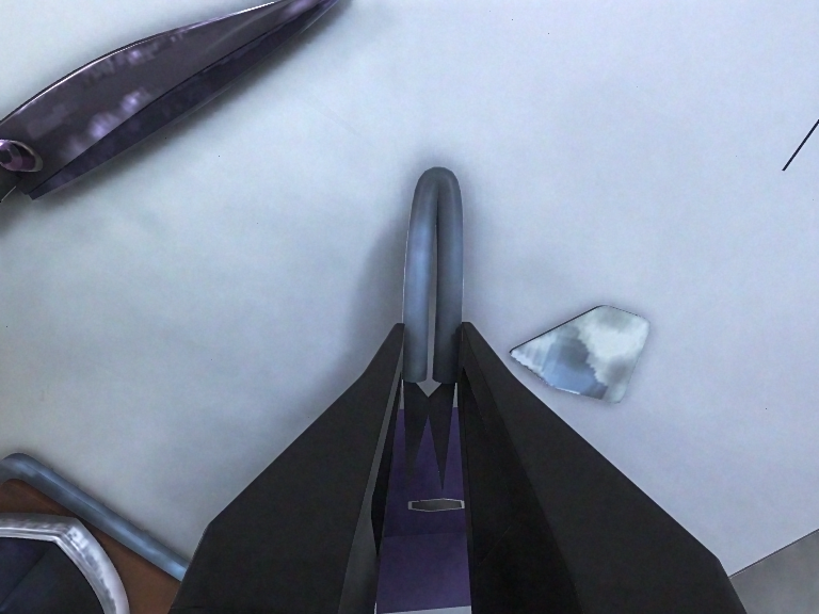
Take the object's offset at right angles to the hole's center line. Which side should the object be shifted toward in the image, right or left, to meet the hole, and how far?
Right, 4.5 mm

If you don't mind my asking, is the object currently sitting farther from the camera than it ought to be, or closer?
farther

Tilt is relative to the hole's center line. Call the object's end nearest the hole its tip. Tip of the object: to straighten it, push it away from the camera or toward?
Away

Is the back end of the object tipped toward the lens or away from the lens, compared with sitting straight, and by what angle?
Away from the lens, 16.0°
